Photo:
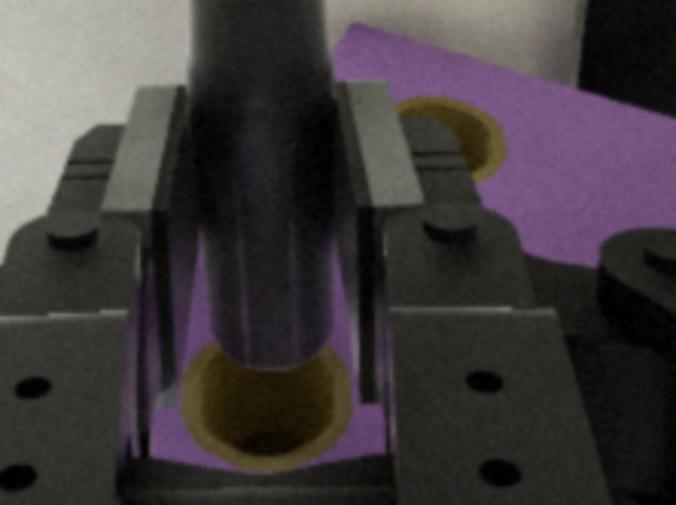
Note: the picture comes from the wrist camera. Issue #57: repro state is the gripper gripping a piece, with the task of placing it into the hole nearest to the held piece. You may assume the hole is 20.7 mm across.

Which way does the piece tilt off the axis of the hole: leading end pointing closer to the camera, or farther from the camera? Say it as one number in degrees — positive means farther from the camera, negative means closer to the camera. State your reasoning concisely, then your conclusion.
If it were straight, the piece would be seen about 40° from end-on
It's seen about 40° from end-on
Its tail end leans 40 - 40 = 0°
Answer: 0

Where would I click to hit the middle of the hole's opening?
(266, 393)

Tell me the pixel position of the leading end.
(272, 330)

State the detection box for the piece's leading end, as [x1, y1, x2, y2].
[215, 286, 330, 377]

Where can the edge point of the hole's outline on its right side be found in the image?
(337, 391)

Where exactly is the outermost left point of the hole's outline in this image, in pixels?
(196, 396)

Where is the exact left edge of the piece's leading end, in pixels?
(214, 332)

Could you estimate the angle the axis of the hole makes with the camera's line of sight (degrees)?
37 degrees

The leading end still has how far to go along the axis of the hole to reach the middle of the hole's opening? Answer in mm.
13.8 mm

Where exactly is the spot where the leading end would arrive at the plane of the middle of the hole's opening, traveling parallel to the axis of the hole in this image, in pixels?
(275, 393)
